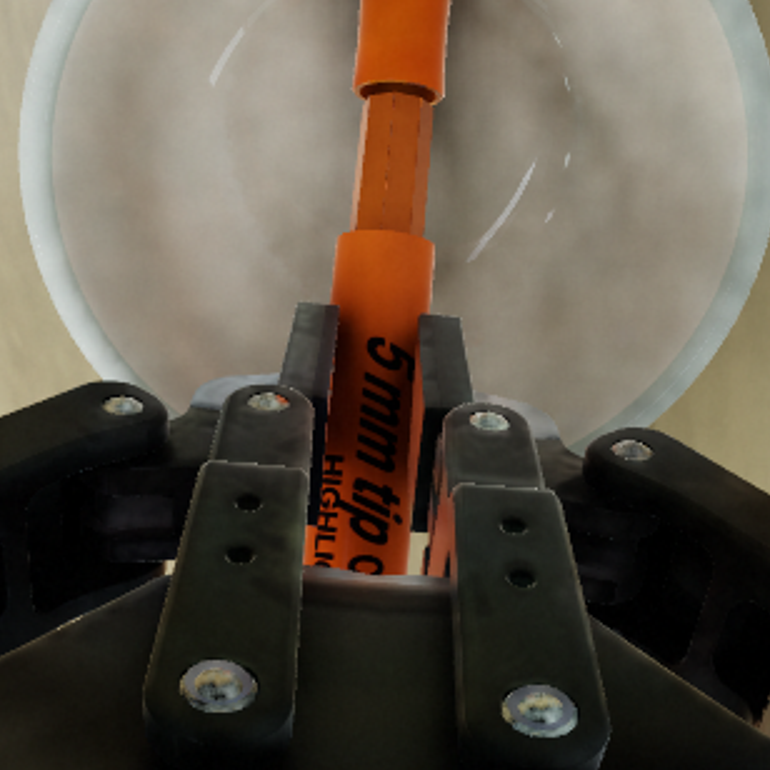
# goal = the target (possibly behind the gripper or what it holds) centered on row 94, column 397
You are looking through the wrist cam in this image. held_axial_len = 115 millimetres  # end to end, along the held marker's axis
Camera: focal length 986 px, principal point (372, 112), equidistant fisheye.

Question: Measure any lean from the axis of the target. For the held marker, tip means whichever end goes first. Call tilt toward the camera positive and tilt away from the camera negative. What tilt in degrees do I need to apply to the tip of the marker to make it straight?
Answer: +6°
